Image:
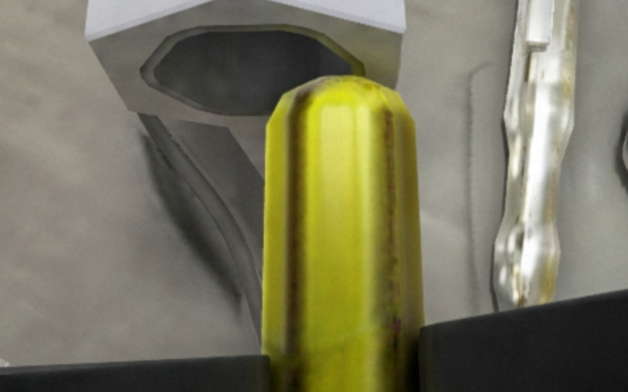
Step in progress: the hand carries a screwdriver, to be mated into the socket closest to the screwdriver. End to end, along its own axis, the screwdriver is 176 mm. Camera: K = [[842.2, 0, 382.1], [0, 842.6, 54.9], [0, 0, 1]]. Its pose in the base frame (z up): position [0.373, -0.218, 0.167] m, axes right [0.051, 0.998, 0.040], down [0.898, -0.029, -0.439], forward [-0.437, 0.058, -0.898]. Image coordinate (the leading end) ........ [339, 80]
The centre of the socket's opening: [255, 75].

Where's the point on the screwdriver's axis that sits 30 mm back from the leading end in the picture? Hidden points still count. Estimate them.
[345, 318]

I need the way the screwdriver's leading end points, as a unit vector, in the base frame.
[-0.97, 0.00, 0.23]

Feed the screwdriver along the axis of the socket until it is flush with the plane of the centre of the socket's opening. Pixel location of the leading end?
[338, 73]

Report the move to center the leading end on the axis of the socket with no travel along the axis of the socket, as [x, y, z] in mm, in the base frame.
[0.0, -11.0, 0.2]

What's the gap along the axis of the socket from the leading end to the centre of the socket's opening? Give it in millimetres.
1 mm

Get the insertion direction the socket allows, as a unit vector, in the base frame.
[-1.00, 0.00, 0.00]

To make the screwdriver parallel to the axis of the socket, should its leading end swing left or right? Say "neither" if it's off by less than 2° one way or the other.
neither

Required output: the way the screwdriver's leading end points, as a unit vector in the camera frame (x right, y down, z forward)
[-0.04, -0.97, 0.22]

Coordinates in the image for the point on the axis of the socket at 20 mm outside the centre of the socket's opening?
[252, 225]

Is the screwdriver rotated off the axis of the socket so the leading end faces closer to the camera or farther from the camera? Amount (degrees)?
Closer, 13°

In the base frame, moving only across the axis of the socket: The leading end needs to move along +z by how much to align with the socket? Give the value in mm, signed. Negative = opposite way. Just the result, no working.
0

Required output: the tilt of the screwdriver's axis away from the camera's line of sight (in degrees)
79°
